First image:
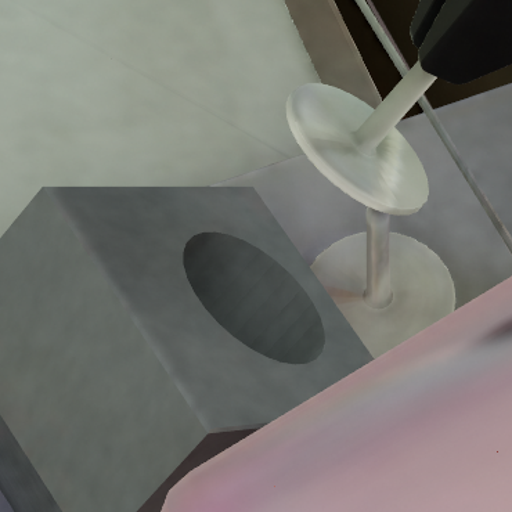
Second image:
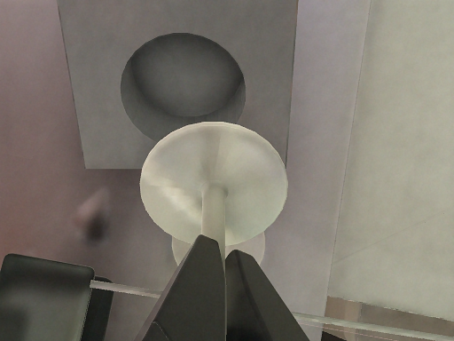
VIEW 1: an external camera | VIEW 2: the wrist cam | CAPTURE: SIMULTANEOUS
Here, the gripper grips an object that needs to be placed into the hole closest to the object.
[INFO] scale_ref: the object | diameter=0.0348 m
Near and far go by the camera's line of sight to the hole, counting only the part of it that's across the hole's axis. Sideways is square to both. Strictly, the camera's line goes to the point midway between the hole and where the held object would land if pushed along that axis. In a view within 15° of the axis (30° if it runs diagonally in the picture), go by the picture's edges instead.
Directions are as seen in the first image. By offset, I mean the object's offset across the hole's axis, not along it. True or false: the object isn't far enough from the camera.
False
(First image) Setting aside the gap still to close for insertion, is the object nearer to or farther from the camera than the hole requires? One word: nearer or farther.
farther
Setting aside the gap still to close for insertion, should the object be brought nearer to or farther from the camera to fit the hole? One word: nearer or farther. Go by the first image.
nearer
